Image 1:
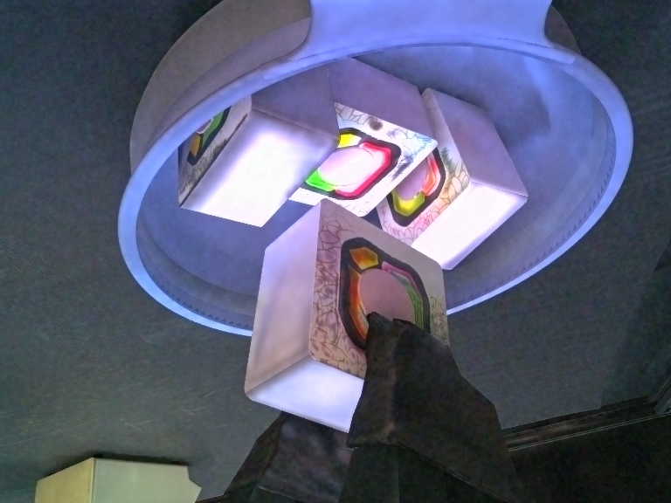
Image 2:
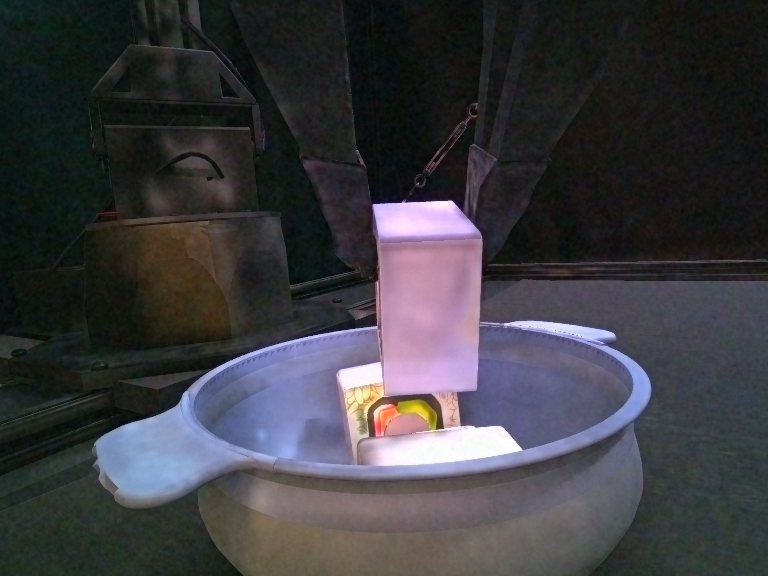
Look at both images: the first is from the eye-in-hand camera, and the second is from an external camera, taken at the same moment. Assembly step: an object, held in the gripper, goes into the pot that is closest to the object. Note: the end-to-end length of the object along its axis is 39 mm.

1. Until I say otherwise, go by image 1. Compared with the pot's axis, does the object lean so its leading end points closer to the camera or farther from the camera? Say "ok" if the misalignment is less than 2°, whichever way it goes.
farther
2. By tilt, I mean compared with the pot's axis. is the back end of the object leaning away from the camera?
no
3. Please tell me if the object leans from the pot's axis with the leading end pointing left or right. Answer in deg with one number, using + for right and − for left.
10
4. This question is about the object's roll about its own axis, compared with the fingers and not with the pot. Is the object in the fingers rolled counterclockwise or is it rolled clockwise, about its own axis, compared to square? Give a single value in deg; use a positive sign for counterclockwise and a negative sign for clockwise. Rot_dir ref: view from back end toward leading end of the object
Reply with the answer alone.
-1
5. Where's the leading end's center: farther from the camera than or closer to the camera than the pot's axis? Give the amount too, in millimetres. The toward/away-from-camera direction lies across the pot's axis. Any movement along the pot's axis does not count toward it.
2.2 mm closer
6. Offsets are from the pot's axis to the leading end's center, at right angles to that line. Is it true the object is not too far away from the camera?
Yes
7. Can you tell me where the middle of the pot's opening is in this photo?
(377, 237)
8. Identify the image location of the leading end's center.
(355, 254)
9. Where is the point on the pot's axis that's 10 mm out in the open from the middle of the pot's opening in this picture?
(386, 272)
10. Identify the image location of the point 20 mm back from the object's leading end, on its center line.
(353, 325)
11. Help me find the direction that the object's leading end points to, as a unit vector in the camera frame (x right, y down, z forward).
[0.04, -0.78, 0.63]
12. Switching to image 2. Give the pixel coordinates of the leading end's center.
(421, 358)
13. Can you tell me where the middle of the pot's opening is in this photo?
(408, 369)
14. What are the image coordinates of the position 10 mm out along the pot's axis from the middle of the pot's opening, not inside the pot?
(405, 334)
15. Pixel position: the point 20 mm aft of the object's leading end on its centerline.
(420, 289)
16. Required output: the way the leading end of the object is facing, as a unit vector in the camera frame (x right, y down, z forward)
[0.03, 0.93, 0.36]
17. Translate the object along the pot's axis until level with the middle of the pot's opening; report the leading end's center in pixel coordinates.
(422, 374)
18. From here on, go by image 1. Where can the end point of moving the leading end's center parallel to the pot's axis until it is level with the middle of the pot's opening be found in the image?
(351, 238)
